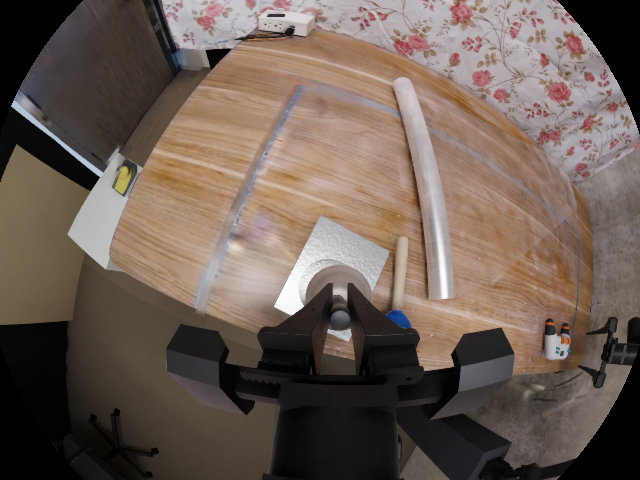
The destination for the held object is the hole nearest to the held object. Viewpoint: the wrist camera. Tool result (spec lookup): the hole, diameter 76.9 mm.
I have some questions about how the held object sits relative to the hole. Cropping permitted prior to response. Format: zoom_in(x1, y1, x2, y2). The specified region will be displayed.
zoom_in(250, 190, 450, 390)
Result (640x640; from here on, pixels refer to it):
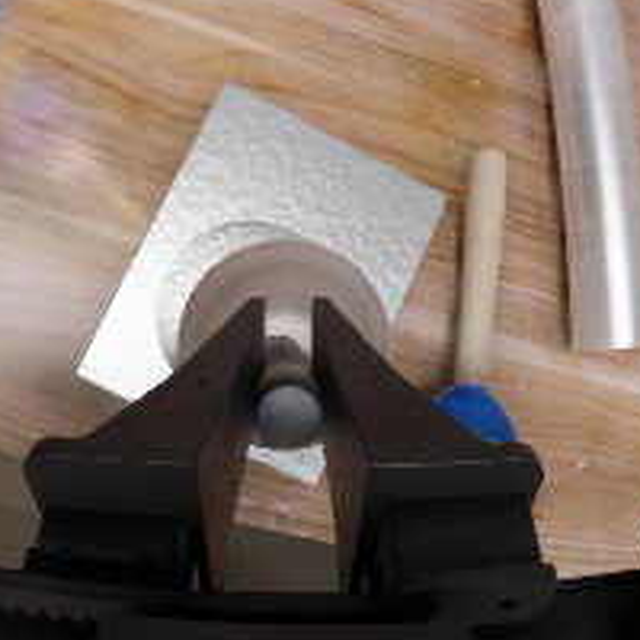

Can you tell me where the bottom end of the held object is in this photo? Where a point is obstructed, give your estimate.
x=284, y=345

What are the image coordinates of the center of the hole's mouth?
x=252, y=316

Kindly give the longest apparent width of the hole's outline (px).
192

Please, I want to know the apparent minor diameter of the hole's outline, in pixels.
189

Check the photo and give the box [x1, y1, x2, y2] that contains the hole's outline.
[155, 220, 345, 411]

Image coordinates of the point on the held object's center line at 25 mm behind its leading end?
x=284, y=353

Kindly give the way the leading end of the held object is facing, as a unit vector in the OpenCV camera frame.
[0.08, 0.15, 0.99]

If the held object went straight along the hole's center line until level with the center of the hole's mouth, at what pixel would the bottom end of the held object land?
x=267, y=341

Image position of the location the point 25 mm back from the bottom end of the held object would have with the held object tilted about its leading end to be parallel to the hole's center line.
x=300, y=349

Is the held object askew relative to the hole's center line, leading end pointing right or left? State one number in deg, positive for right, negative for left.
12

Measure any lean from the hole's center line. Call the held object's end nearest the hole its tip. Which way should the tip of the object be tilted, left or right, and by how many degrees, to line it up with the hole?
Left, 12 degrees

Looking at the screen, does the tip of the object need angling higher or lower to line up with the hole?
Lower

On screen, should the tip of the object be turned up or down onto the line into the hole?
down

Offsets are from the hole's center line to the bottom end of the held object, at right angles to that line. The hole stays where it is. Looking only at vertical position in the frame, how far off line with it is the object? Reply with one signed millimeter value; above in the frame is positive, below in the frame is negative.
-10 mm

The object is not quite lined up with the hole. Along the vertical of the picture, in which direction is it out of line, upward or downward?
Downward

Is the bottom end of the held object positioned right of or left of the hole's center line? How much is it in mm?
6 mm right
